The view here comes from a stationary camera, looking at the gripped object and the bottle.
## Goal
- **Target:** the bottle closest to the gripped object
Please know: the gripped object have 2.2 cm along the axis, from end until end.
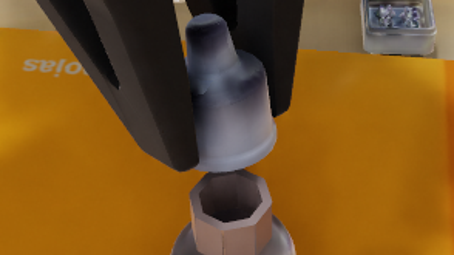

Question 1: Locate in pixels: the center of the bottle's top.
(230, 197)
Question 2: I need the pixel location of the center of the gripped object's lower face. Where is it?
(224, 141)
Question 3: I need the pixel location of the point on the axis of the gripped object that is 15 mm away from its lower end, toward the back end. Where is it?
(211, 61)
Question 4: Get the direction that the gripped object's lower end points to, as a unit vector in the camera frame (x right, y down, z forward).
[0.10, 0.82, 0.56]
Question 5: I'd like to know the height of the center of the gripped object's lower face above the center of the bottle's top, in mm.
1.7 mm
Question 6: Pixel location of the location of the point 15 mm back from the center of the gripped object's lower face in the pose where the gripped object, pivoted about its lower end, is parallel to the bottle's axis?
(221, 70)
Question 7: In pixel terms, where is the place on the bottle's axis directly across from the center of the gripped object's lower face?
(230, 190)
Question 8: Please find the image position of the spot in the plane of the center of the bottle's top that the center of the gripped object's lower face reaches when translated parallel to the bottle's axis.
(225, 148)
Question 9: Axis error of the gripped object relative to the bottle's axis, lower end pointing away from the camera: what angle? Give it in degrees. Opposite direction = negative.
-10
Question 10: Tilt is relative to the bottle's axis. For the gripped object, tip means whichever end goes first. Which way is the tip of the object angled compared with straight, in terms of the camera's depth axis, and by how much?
Toward the camera, 10°
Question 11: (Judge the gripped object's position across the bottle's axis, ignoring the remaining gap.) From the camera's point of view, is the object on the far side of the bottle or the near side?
The far side
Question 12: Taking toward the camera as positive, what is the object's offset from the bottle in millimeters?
-10.5 mm
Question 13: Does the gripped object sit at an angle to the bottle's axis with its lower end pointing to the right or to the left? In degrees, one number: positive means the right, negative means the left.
+6
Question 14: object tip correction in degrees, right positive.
-6
